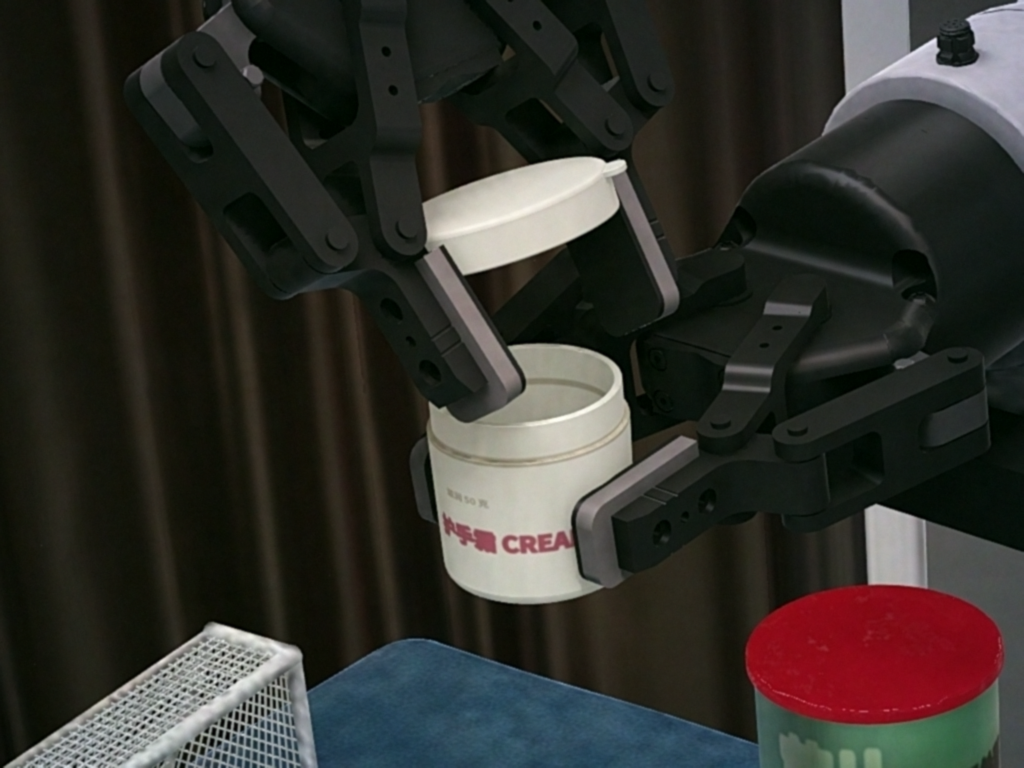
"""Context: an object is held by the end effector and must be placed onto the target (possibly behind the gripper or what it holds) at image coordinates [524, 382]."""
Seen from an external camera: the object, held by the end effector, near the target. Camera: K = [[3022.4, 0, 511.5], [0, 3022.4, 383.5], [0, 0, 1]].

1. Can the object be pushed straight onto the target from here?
No. Swing the object's upper end 12 degrees to the right and 10 degrees toward the viewer, pivoting on its bottom. Shift the object 0.5 mm to the right. Then slide it straight on.

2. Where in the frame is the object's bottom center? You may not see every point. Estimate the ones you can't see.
(508, 239)

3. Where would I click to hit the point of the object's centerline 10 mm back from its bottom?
(494, 198)

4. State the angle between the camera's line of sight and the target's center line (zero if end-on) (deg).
66 degrees

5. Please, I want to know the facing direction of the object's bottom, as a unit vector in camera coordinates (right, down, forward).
[0.30, 0.92, 0.24]

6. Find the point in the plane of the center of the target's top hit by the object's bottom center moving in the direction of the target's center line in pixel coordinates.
(522, 382)

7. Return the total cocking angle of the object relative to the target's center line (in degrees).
16 degrees
